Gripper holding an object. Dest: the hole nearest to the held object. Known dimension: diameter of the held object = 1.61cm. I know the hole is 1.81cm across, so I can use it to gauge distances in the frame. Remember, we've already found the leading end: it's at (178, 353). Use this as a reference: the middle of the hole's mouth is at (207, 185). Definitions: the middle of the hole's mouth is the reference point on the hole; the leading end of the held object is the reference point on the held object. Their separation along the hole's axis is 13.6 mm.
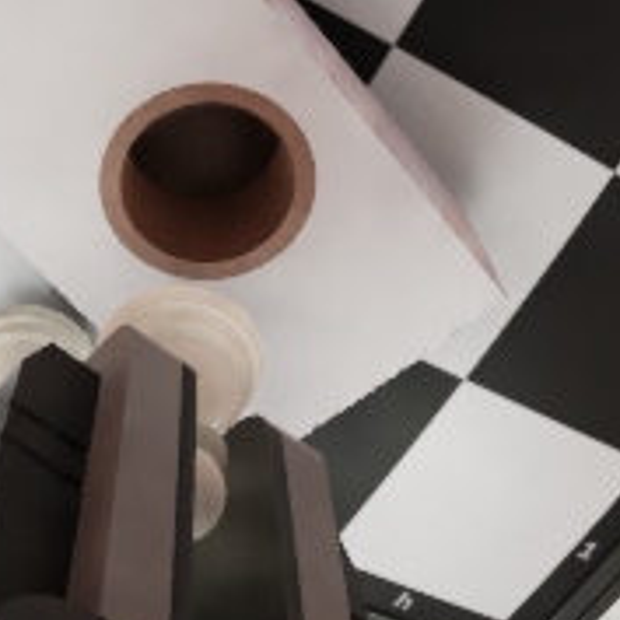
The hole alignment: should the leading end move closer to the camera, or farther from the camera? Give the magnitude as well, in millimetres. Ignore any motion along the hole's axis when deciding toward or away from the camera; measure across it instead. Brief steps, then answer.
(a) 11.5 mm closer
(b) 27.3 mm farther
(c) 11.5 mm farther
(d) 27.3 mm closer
Leading end at (178, 353), hole at (207, 185)
Gap along the axis ≈ 13.6 mm
Pushed straight in, it lands at (177, 284)
Its miss has a component of 98.0 px farther from the camera
Scale that way ≈ 8.49 px/mm
Offset = 98.0 / 8.49 = 11.5 mm
So: a
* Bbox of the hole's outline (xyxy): [119, 102, 295, 262]
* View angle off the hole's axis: 25°
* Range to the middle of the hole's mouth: 12.1 cm
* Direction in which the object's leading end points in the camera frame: [0.08, -0.35, 0.93]
